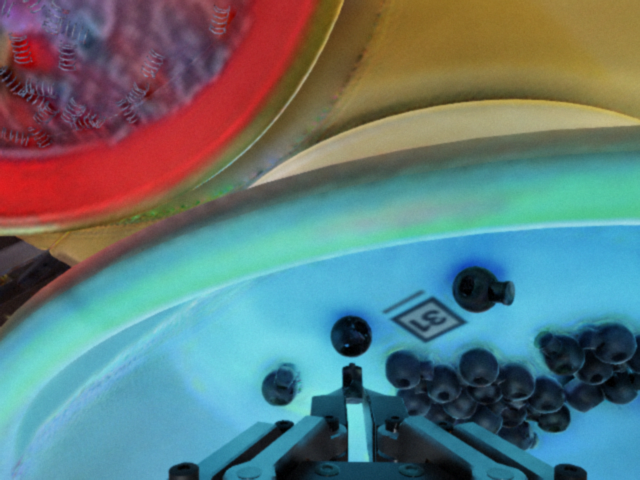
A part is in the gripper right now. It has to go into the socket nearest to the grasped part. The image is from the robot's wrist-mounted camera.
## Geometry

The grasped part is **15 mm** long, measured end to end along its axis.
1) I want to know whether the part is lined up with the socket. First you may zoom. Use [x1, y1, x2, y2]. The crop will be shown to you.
[300, 300, 410, 410]
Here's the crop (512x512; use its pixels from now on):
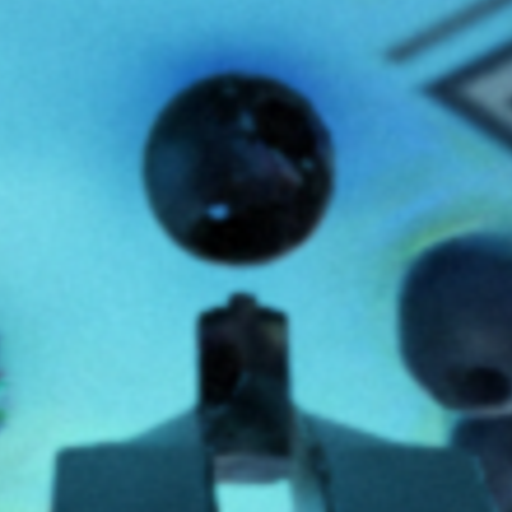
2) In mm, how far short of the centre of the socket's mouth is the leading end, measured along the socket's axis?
8 mm
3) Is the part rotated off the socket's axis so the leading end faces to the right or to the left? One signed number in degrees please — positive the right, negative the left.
-1
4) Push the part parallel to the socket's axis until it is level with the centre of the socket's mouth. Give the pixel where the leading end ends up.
(240, 223)
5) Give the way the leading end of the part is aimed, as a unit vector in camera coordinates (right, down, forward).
[0.00, -0.84, 0.54]
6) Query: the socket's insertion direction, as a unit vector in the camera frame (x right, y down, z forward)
[0.03, -0.71, 0.70]
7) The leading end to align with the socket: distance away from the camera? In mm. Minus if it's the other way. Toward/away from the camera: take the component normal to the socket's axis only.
2
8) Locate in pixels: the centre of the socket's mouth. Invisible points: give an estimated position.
(239, 233)
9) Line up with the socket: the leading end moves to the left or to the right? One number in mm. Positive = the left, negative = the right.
0
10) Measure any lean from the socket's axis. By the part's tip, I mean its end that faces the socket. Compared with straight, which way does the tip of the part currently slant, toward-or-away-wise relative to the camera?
Toward the camera
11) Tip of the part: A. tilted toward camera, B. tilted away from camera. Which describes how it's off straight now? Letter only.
A
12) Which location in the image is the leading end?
(241, 297)
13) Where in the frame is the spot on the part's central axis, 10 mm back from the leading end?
(244, 408)
